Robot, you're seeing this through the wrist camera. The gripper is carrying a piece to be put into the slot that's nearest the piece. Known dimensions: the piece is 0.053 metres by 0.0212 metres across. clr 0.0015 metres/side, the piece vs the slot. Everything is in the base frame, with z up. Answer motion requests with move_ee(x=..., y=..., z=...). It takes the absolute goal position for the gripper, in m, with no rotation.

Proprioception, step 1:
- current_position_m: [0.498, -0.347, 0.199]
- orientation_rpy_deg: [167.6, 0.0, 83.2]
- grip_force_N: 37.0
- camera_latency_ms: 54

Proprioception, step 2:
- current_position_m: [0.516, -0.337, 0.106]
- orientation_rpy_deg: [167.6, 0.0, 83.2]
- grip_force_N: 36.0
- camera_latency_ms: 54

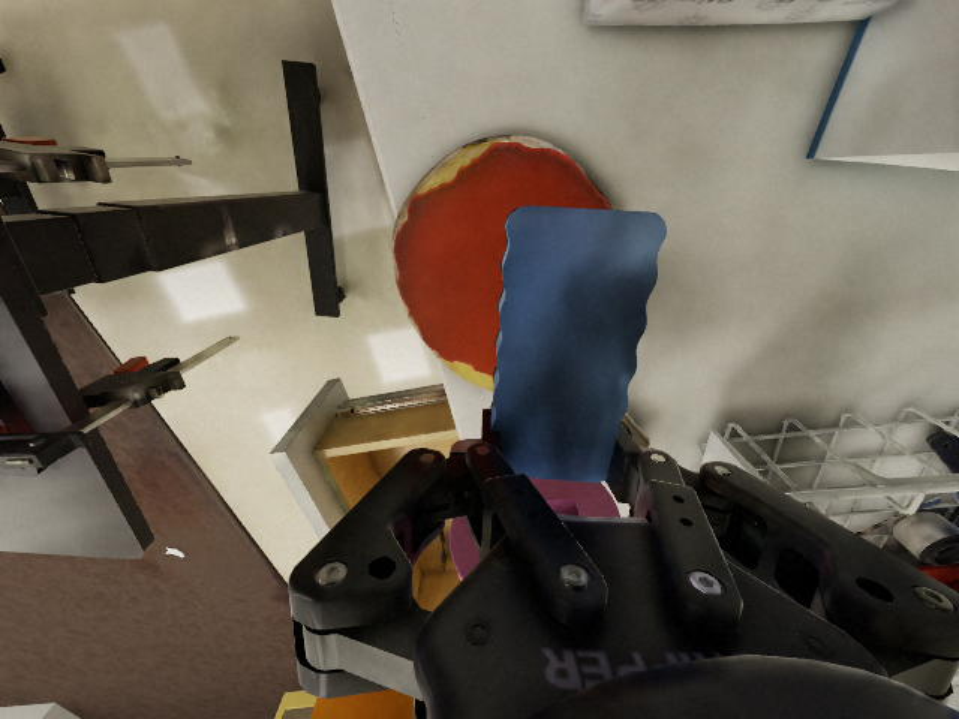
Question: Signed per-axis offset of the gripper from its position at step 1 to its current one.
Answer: [0.018, 0.010, -0.093]
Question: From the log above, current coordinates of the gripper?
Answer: [0.516, -0.337, 0.106]
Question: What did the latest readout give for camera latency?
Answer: 54 ms
